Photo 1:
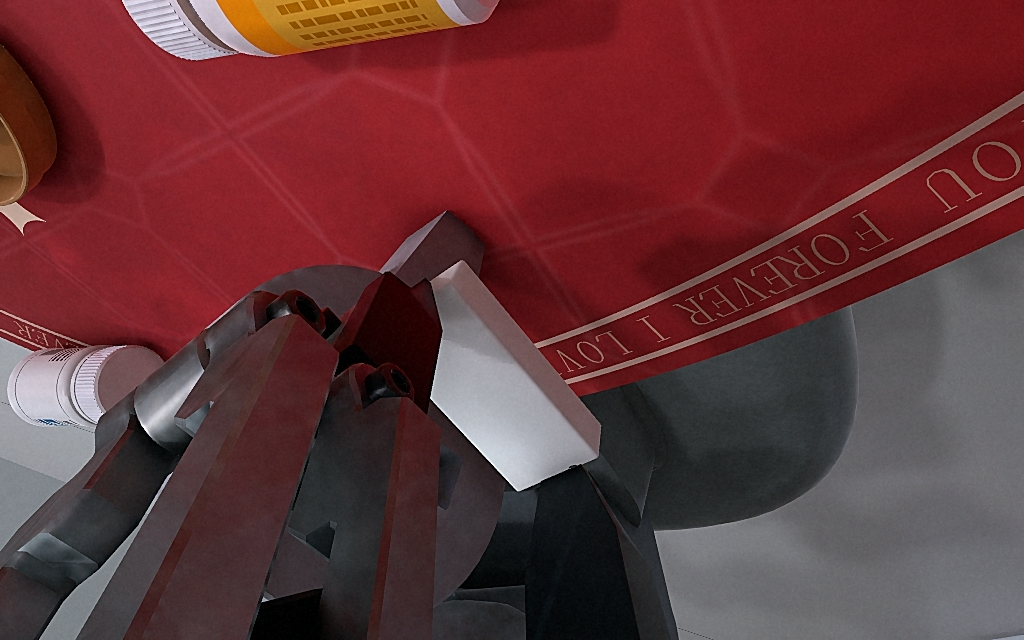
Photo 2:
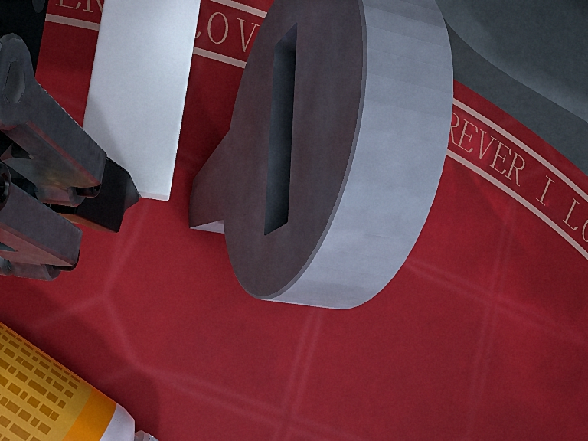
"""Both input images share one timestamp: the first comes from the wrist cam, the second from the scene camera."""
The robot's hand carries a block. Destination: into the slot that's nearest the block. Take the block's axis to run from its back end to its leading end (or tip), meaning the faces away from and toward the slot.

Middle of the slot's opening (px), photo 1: (376, 430)
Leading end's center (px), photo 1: (453, 403)
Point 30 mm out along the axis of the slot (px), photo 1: (454, 400)
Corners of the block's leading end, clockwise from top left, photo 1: (387, 309), (525, 460), (517, 493), (369, 335)
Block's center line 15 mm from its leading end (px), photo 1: (505, 375)
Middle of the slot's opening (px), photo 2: (280, 128)
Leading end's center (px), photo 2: (184, 100)
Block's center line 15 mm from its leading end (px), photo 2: (123, 89)
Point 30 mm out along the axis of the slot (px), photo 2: (167, 104)
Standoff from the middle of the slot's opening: 0.0250 m
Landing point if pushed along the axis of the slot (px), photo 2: (277, 120)
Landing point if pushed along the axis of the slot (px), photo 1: (390, 428)

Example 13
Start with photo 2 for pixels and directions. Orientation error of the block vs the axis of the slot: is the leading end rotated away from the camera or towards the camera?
Towards

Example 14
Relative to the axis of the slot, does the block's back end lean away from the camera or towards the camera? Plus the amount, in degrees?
14 degrees away

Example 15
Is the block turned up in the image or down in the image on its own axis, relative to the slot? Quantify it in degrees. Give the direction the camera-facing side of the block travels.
11 degrees down

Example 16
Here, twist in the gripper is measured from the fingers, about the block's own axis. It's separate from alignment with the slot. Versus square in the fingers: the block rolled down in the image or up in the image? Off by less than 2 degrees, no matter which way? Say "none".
none

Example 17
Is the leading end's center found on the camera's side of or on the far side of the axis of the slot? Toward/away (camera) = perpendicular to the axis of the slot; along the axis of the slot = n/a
Far side

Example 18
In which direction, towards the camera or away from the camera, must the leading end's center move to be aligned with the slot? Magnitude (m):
0.0039 m towards

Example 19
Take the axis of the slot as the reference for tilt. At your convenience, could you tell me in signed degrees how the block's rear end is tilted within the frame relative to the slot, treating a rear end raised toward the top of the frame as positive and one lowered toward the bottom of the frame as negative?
-2°

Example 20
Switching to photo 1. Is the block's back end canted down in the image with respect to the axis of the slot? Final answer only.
No

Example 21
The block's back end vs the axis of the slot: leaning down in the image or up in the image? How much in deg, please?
6 degrees up
